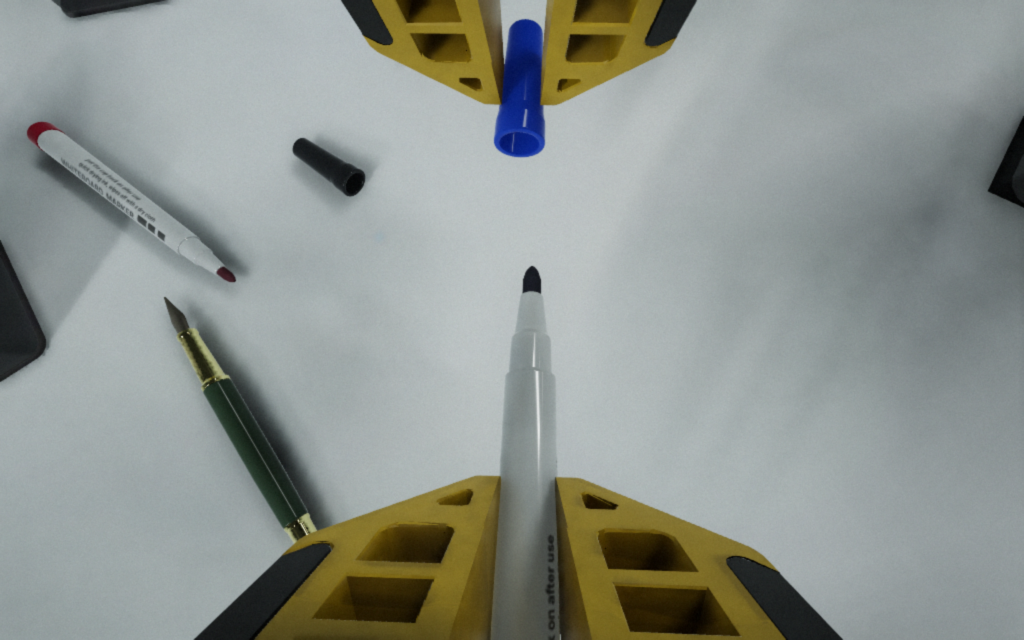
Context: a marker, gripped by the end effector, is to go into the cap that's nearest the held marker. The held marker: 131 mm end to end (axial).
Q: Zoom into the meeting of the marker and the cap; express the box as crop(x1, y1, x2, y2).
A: crop(360, 0, 740, 380)
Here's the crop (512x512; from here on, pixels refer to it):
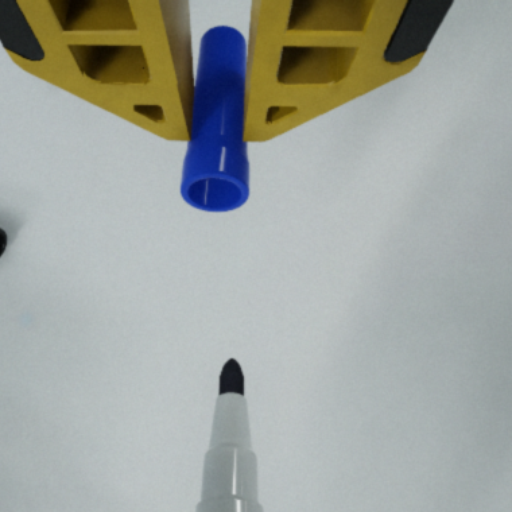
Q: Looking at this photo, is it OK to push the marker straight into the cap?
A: Not yet. Swing the marker's rear end 16° away from the viewer, pivoting on its leading end. Shift the marker 5 mm to the left and 3 mm away from the viewer. Then push it straight in.
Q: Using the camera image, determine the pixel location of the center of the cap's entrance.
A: (214, 194)
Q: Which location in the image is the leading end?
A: (232, 359)
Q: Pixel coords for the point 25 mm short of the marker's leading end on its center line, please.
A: (229, 485)
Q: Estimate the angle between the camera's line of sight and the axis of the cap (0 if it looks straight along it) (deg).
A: 58°
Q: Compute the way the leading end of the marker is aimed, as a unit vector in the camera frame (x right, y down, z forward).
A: [0.04, -0.89, 0.45]
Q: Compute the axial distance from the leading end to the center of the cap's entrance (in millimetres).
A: 35 mm
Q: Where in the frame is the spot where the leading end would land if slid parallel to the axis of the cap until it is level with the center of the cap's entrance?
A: (240, 188)
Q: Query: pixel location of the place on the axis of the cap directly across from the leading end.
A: (204, 362)
